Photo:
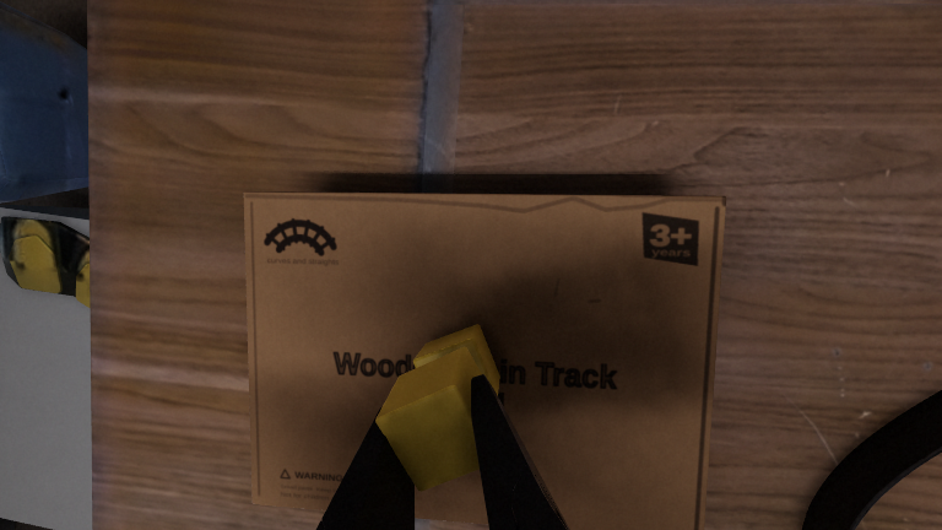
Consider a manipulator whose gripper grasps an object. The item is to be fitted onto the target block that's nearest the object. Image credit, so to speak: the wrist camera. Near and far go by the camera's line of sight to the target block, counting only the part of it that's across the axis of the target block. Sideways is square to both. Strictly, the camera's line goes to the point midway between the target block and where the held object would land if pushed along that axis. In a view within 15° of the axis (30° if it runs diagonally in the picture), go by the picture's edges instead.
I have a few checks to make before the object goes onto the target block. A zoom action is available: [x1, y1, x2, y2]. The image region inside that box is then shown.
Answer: [330, 310, 550, 530]
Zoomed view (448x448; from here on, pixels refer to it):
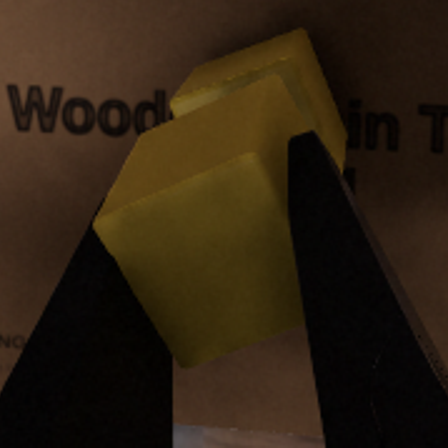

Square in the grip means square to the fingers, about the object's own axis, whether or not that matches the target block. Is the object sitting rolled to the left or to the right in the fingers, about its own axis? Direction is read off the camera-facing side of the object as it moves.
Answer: Left

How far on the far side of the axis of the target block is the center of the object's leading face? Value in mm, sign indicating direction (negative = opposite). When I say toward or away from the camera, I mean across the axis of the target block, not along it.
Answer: -4.2

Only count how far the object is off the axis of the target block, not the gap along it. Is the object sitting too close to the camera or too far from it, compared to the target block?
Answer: Too close

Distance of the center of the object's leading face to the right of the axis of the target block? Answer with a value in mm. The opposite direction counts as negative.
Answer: 0.3

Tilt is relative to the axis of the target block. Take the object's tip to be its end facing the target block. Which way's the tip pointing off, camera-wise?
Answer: Toward the camera.

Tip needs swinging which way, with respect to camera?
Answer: Away from the camera.

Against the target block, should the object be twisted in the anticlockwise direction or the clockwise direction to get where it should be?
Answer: clockwise

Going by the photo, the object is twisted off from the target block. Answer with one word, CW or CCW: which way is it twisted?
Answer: CCW

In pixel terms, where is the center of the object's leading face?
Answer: (245, 168)

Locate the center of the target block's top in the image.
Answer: (254, 142)

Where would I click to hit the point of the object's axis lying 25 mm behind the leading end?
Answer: (217, 266)

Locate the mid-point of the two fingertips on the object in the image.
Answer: (211, 185)

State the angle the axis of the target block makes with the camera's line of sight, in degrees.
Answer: 21°

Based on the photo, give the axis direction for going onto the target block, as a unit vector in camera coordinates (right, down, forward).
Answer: [0.10, -0.08, 0.99]

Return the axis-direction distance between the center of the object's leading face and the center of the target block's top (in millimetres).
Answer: 22.7 mm

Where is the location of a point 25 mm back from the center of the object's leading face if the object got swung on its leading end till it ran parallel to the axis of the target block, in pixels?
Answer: (217, 239)

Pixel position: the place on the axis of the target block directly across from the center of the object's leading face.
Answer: (234, 191)

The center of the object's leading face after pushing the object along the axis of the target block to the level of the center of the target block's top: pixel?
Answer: (264, 122)
